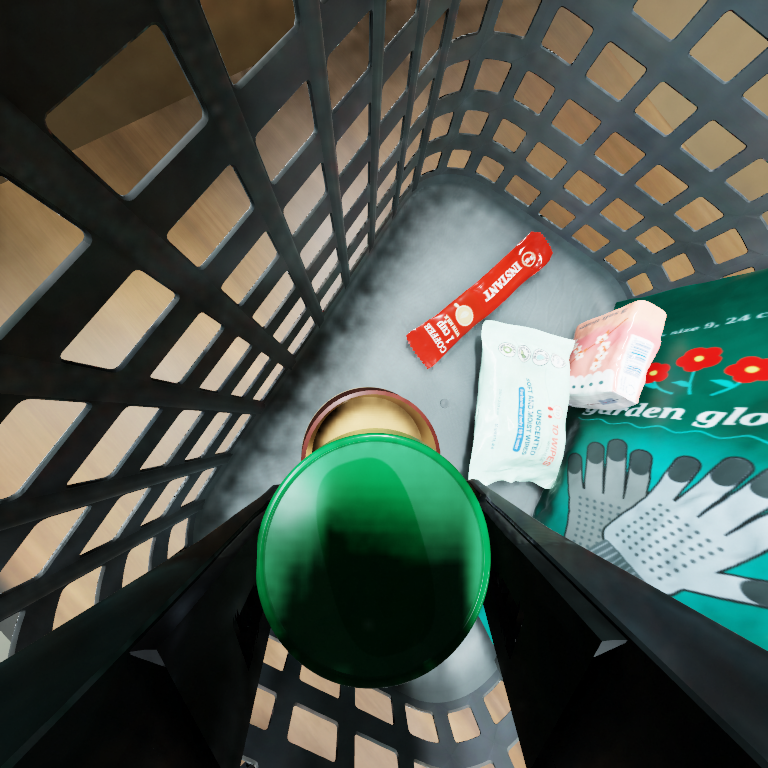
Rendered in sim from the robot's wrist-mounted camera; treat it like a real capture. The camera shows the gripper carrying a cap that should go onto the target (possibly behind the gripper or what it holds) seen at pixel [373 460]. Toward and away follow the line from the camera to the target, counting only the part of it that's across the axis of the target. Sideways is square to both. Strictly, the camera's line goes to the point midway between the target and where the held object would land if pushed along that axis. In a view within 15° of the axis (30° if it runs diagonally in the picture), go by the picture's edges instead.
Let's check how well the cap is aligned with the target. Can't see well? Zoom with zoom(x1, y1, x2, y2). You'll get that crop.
zoom(260, 300, 660, 700)
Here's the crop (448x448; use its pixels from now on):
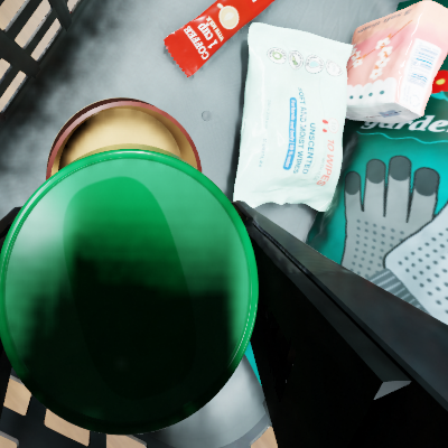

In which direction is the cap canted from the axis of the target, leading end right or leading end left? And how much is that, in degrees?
Right, 6°

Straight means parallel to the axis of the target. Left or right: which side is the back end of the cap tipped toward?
Left

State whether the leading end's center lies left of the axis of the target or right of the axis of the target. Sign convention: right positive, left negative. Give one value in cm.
-0.75

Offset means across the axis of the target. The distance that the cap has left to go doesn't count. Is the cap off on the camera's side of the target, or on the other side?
the other side

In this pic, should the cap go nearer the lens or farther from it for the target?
Nearer

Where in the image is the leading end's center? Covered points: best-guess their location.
x=128, y=248

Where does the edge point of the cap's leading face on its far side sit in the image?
x=166, y=355

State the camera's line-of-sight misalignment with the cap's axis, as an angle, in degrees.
22°

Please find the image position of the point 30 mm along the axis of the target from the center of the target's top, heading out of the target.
x=140, y=202

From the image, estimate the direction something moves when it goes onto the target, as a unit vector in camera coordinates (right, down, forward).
[-0.15, 0.11, 0.98]

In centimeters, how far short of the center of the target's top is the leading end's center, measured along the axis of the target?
Can't tell exactly when looking along the axis: probably 0.50 to 1.60 cm. A side view would settle it.

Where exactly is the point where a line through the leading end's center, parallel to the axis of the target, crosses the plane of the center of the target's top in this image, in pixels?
x=125, y=234
